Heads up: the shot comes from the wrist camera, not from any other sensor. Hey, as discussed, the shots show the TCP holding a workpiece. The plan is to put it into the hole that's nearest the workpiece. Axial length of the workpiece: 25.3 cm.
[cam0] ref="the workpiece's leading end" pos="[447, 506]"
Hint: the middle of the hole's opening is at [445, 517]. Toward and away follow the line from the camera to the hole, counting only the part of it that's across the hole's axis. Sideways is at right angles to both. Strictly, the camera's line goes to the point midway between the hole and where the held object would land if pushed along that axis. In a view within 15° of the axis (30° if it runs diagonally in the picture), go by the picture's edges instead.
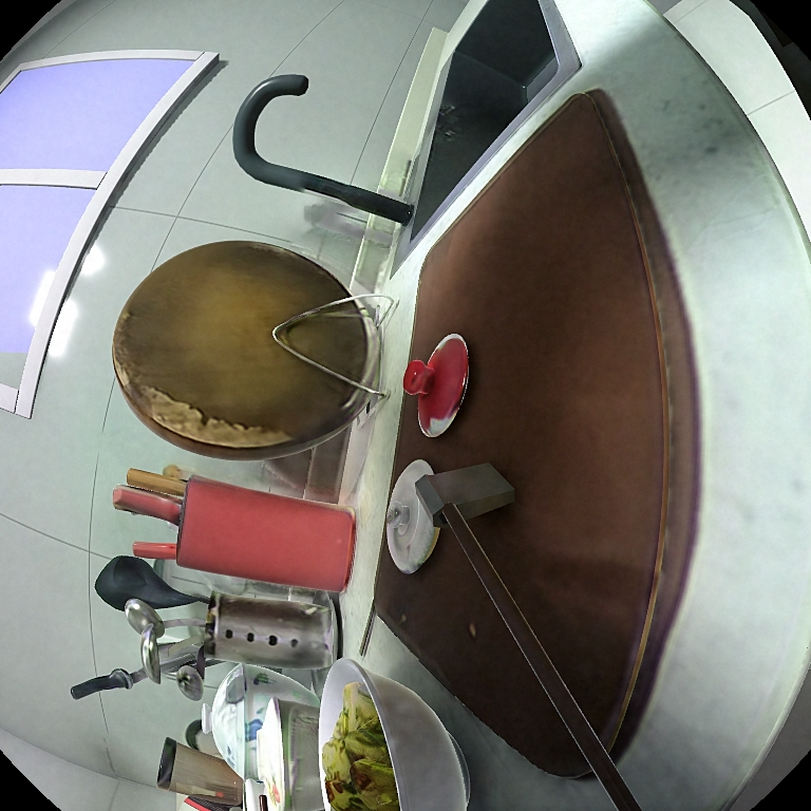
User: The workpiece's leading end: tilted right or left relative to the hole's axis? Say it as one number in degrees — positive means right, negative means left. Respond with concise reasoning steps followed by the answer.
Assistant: Leading end at [447, 506]
50 mm back along its center line: [490, 579]
If it were straight, that would be at [495, 581]
The difference has a component of 3.9 px left
At about 2.88 px/mm, that's 3.9 / 2.88 = 1.4 mm
Its back end leans asin(1.4 / 50) = 2° that way, so its leading end points right
=> 2
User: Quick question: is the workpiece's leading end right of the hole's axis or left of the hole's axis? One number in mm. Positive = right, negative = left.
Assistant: 3.3
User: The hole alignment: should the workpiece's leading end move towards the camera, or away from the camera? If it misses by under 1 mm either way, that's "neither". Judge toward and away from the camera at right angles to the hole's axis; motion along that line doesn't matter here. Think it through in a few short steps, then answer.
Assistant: Leading end at [447, 506], hole at [445, 517]
Gap along the axis ≈ 1.6 mm
Pushed straight in, it lands at [446, 504]
Its miss has a component of 11.2 px towards the camera
Scale that way ≈ 1.61 px/mm
Offset = 11.2 / 1.61 = 7.0 mm
=> away
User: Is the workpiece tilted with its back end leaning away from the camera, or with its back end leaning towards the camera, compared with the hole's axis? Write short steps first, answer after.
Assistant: If it were straight, the workpiece would be seen about 40° from end-on
It's seen about 38° from end-on
Its back end leans 40 - 38 = 2° towards the camera, so its leading end points away from the camera
=> towards
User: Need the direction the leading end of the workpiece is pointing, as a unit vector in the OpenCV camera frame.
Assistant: [-0.20, -0.29, 0.93]
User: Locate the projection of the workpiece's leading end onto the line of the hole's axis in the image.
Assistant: [447, 519]
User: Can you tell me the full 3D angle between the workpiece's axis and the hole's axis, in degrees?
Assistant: 3°
